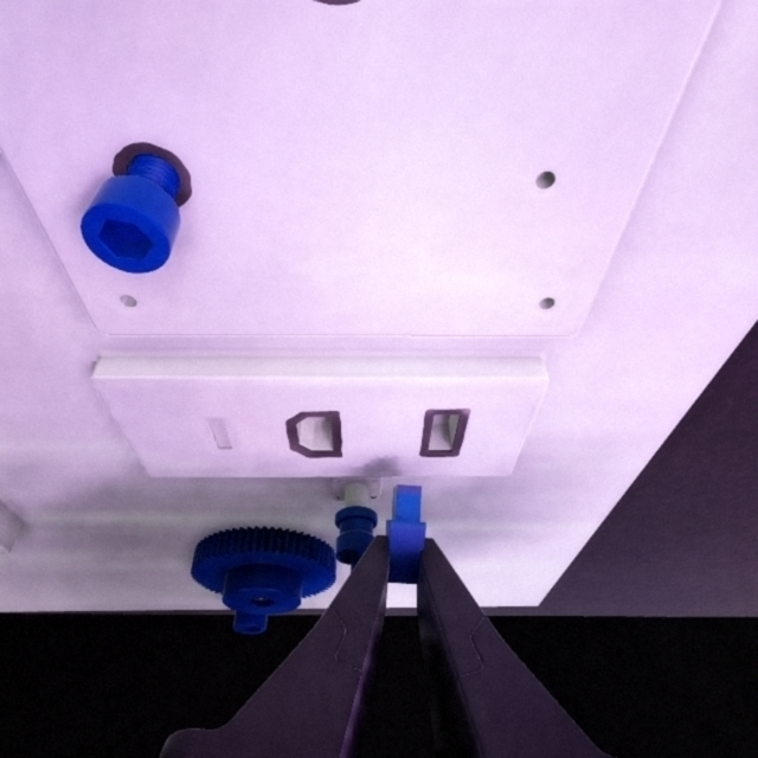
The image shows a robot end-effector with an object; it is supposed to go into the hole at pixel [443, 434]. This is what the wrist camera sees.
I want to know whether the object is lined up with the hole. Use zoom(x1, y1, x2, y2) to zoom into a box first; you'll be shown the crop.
zoom(290, 360, 550, 620)
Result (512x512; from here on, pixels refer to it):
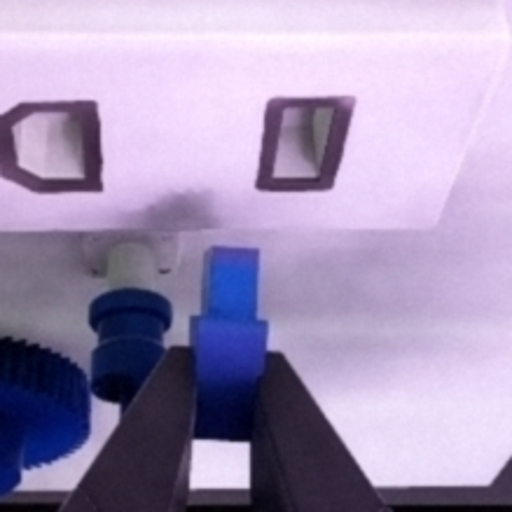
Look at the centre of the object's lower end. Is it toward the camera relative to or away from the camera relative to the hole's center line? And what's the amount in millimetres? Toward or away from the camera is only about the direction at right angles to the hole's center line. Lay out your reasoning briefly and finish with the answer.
Leading end at (229, 250), hole at (302, 147)
Gap along the axis ≈ 11.1 mm
Pushed straight in, it lands at (226, 186)
Its miss has a component of 33.5 px away from the camera
Scale that way ≈ 3.63 px/mm
Offset = 33.5 / 3.63 = 9.2 mm
Answer: away, 9.2 mm
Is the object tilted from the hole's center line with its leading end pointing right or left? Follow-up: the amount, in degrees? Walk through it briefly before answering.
Leading end at (229, 250)
20 mm back along its center line: (222, 392)
If it were straight, that would be at (237, 382)
The difference has a component of 17.9 px left
At about 7.18 px/mm, that's 17.9 / 7.18 = 2.5 mm
Its back end leans asin(2.5 / 20) = 7° that way, so its leading end points right
Answer: right, 7 degrees
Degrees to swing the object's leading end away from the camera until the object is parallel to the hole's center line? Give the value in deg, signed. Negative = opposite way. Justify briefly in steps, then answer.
If it were straight, the object would be seen about 61° from end-on
It's seen about 87° from end-on
Its back end leans 87 - 61 = 26° away from the camera, so its leading end points toward the camera
Answer: +26
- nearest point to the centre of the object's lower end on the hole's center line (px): (309, 212)
